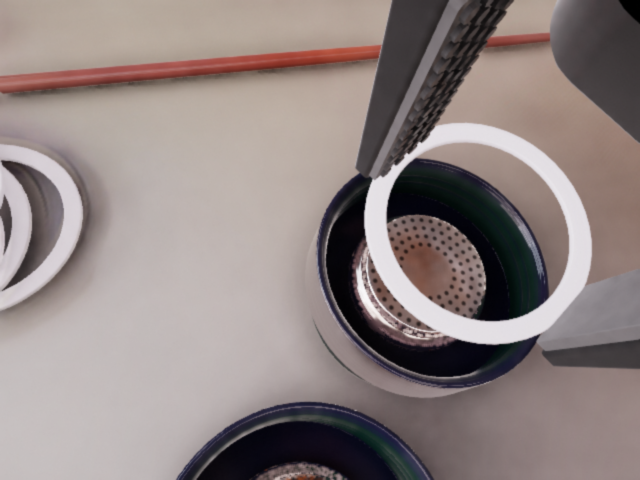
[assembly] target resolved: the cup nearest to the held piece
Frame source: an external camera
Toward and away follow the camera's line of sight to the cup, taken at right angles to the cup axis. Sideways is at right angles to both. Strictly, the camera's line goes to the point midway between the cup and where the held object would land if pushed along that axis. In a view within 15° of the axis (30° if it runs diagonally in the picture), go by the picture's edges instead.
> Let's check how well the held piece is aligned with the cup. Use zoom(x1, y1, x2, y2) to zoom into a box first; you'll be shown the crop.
zoom(160, 90, 550, 480)
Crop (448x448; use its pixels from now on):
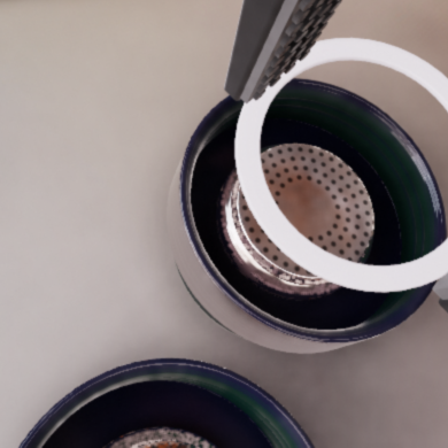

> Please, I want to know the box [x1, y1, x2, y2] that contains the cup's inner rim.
[186, 83, 441, 334]

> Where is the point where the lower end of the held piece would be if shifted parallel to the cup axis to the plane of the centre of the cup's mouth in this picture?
[334, 185]

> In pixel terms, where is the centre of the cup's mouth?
[318, 198]

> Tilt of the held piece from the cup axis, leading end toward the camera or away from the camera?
Away

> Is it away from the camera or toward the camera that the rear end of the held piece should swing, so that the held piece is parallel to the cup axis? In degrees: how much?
Away, 7 degrees

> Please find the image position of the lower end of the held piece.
[365, 158]

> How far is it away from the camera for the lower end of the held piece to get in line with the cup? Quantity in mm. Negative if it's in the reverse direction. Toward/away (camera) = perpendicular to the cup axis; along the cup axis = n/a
-5.9

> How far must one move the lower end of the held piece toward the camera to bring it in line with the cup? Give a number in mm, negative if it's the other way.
5.9

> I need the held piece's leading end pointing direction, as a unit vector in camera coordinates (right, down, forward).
[-0.11, 0.32, 0.94]

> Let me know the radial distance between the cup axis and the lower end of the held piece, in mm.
6.0 mm
